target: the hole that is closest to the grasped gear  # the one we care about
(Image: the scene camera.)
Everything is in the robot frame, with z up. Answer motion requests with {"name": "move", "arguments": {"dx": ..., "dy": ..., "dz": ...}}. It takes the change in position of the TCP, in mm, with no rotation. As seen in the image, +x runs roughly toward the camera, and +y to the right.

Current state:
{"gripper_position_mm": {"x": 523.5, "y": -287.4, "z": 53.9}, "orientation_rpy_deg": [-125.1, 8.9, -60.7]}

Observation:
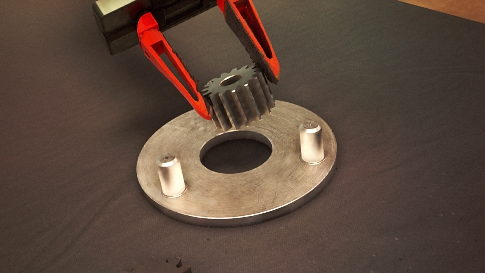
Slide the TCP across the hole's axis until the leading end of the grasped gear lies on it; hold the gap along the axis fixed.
{"name": "move", "arguments": {"dx": -2.6, "dy": -10.4, "dz": 0.0}}
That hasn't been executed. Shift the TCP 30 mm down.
{"name": "move", "arguments": {"dx": 0.0, "dy": 0.0, "dz": -30.0}}
